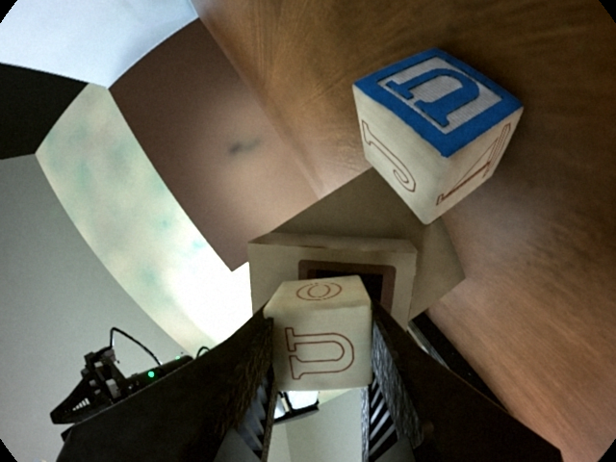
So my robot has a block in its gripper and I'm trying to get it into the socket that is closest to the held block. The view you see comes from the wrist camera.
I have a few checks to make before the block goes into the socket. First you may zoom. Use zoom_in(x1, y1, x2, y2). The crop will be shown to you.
zoom_in(240, 240, 420, 420)
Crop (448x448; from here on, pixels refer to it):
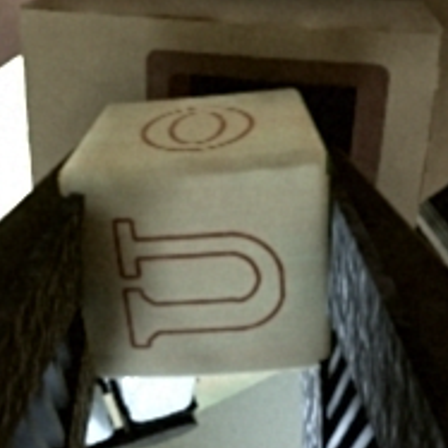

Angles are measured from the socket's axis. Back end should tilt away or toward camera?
away

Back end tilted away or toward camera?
toward

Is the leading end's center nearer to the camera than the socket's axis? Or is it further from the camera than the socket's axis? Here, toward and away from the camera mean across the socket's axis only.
further

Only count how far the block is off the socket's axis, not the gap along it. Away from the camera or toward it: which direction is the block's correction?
Toward the camera.

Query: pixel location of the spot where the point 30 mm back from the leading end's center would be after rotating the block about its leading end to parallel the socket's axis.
(160, 299)

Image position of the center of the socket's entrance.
(259, 169)

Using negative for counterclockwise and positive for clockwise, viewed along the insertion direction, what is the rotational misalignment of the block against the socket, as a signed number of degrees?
-8°

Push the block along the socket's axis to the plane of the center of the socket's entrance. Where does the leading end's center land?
(217, 167)

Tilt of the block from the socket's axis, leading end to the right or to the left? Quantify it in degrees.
left, 7 degrees

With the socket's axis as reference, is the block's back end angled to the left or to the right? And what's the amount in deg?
right, 7 degrees

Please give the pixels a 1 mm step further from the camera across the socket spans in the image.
5.3

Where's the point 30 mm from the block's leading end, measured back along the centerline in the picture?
(202, 283)

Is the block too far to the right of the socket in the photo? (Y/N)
N

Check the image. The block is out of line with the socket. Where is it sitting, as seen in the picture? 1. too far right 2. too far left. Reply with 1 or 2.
2

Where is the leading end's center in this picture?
(209, 186)

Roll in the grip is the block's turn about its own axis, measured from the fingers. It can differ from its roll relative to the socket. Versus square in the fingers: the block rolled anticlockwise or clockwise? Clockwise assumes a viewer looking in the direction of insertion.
anticlockwise

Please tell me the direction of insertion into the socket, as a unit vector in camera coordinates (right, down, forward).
[0.25, -0.16, 0.96]
